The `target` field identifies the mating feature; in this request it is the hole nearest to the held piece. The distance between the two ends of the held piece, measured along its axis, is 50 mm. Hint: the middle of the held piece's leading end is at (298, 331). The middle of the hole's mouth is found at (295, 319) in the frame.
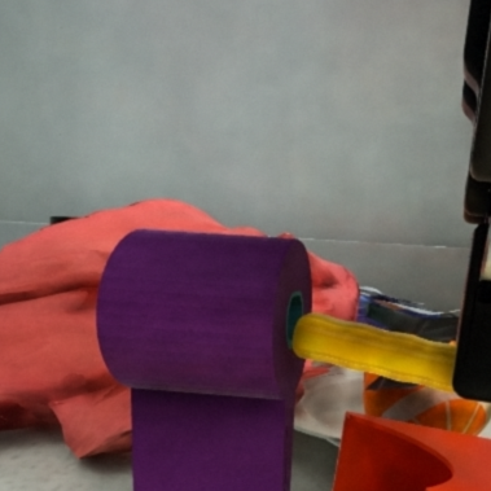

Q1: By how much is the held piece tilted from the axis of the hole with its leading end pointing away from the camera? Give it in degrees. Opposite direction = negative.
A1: +2
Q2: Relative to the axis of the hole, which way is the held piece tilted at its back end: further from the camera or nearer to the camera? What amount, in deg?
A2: 2° nearer
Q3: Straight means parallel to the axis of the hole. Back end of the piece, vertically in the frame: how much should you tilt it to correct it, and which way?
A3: 9°, up
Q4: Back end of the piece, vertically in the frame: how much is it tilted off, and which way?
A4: 9°, down
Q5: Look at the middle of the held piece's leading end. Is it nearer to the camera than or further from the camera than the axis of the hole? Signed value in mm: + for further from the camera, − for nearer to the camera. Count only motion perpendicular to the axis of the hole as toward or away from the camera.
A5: -1.8
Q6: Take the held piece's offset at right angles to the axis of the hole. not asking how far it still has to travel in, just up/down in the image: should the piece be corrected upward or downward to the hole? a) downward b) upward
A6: b
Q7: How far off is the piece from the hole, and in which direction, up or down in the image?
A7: 3.0 mm down
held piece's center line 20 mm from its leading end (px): (378, 350)
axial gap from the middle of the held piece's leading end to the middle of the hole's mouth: 1.5 mm
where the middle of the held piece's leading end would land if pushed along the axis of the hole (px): (292, 331)
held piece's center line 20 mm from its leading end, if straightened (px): (380, 338)
